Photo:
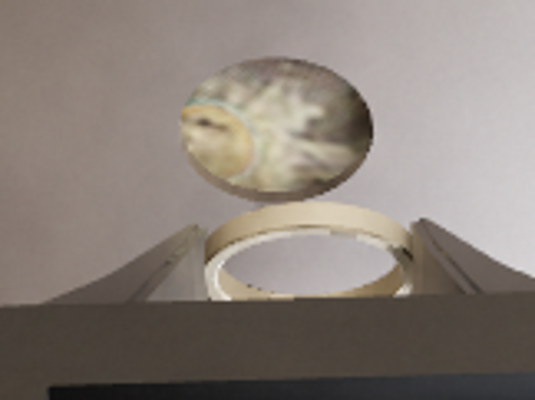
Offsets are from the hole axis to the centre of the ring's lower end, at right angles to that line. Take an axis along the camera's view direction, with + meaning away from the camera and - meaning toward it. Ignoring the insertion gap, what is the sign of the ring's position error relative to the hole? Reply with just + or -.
+
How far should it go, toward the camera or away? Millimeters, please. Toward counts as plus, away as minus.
+2.4 mm
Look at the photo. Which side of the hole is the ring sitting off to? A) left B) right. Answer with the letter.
B
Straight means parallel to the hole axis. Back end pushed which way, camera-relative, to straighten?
Toward the camera.
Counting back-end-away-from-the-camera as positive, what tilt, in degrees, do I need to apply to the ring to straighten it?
-14 degrees
